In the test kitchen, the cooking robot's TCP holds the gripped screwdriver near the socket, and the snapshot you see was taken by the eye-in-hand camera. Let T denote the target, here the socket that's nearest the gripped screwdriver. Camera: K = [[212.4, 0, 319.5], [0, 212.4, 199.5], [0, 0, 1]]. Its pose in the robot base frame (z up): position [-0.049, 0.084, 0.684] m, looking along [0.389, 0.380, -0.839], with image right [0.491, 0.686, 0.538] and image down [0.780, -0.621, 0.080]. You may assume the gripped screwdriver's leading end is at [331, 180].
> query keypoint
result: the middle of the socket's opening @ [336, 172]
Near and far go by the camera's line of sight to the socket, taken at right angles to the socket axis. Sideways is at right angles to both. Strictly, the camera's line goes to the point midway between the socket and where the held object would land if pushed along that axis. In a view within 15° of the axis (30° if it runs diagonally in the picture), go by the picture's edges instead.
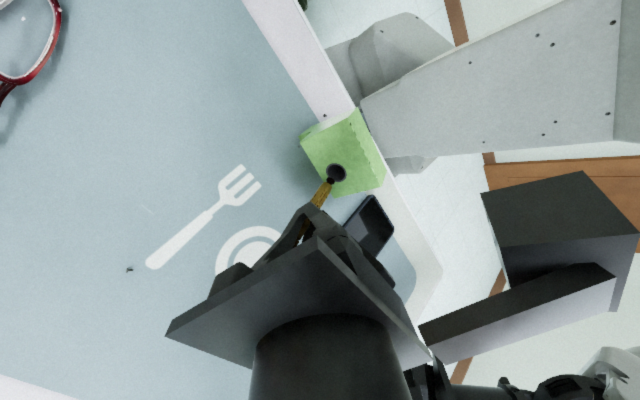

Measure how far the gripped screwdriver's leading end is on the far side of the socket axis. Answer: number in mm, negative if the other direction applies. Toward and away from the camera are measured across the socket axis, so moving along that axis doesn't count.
+9
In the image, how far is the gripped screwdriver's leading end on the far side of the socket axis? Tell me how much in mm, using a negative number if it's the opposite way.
+9
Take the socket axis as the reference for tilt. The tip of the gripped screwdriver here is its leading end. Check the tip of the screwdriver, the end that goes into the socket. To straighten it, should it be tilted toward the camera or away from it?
Away from it
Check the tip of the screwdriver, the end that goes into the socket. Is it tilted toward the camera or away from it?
Toward the camera
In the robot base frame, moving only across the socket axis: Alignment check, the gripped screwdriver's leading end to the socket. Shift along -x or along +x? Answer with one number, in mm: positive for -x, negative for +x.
+5
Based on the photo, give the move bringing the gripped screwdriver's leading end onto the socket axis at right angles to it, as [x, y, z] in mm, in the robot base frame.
[-4.6, 3.3, 6.9]
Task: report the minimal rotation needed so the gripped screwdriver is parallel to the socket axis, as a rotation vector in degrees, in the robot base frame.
[-15, -4, -9]
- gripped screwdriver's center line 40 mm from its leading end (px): [308, 215]
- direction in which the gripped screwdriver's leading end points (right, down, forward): [0.49, -0.75, 0.45]
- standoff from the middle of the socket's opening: 1 mm
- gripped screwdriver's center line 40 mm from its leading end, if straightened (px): [312, 207]
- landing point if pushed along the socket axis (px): [331, 179]
